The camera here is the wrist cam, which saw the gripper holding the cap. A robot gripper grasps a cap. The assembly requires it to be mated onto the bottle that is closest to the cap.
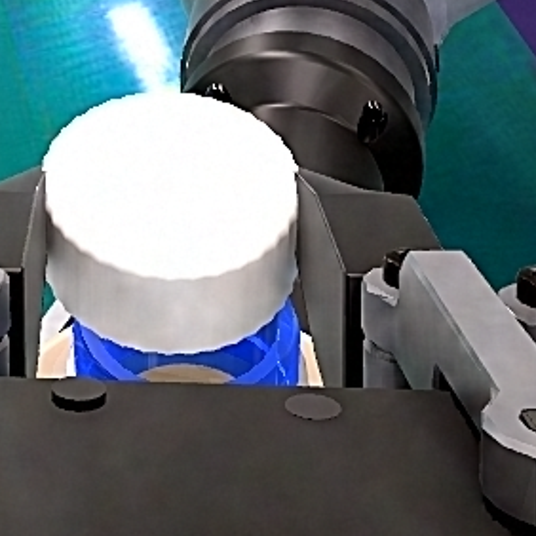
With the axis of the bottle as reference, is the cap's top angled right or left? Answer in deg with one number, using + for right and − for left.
+2
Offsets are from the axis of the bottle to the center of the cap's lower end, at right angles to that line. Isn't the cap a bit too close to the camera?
No
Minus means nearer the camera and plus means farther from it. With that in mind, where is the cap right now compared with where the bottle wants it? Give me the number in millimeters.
+9 mm
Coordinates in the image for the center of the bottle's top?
(185, 312)
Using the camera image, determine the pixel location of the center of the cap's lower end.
(168, 252)
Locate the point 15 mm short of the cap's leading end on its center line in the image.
(169, 174)
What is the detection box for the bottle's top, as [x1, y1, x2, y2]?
[78, 233, 294, 400]
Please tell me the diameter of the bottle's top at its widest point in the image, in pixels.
216 px
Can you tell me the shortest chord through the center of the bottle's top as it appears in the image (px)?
166 px
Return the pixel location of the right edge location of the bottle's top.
(294, 313)
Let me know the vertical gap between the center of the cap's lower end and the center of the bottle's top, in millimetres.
3 mm
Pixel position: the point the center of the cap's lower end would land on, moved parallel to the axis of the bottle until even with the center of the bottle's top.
(168, 265)
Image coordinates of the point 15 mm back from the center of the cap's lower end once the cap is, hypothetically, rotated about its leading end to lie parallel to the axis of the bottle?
(166, 174)
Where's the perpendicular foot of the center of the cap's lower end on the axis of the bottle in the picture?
(185, 299)
